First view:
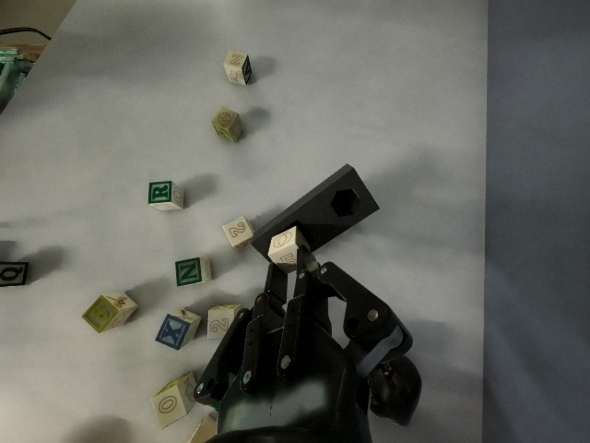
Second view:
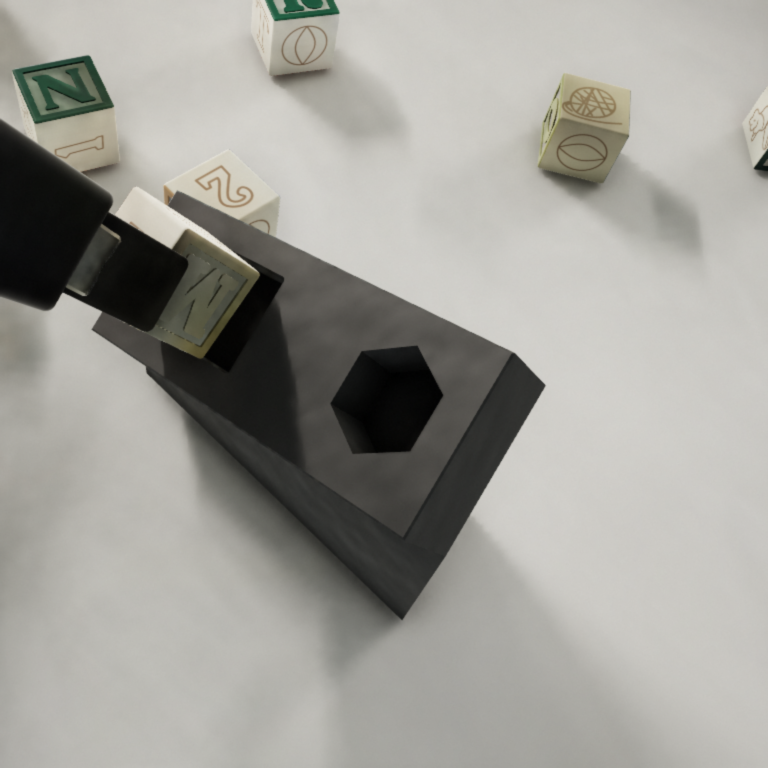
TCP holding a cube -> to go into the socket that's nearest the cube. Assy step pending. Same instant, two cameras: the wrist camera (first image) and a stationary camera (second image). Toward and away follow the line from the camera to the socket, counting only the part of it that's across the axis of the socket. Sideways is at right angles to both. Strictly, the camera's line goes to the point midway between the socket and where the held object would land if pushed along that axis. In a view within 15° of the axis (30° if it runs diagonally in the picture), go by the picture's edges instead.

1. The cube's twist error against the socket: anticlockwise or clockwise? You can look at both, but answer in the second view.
The twist error is clockwise.
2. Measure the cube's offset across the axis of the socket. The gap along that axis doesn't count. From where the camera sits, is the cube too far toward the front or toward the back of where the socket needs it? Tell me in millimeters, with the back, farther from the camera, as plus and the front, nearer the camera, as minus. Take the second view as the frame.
+4.1 mm
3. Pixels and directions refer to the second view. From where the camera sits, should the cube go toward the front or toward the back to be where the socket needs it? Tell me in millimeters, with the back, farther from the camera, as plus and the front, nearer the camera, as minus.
-4.1 mm
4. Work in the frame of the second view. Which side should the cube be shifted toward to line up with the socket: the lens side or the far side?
the lens side
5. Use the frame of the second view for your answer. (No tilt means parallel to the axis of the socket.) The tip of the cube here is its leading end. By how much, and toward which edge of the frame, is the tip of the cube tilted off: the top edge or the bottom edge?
2° toward the top edge
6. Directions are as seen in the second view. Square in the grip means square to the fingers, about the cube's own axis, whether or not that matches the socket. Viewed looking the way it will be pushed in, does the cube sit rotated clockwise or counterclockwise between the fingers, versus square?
clockwise
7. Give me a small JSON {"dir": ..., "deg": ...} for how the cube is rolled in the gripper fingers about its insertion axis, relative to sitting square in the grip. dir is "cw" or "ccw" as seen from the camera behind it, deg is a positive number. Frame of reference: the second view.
{"dir": "cw", "deg": 7}
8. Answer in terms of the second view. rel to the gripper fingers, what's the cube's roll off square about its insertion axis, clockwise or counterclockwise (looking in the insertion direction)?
clockwise
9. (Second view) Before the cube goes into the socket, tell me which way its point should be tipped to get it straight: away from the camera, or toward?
Away
